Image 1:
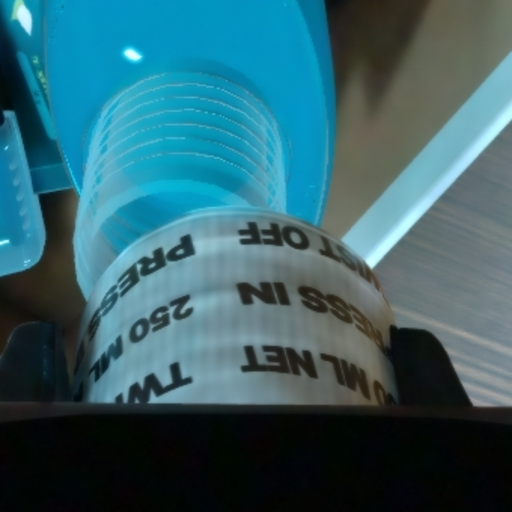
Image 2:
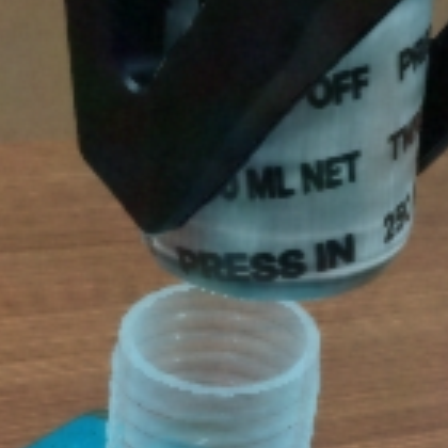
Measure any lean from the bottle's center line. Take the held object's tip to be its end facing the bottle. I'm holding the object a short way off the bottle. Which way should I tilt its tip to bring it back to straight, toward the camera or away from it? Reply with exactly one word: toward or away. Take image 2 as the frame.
away
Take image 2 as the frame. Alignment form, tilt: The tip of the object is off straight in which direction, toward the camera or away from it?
The tip is off straight by 2.9° toward the camera.
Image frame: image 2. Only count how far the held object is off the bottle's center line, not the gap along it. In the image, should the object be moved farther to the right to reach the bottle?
No
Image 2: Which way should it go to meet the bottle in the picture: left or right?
Left
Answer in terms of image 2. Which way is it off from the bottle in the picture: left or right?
Right
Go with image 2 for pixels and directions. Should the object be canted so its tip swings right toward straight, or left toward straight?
Left
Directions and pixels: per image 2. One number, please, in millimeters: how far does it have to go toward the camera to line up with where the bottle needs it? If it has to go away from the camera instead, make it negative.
+4.6 mm
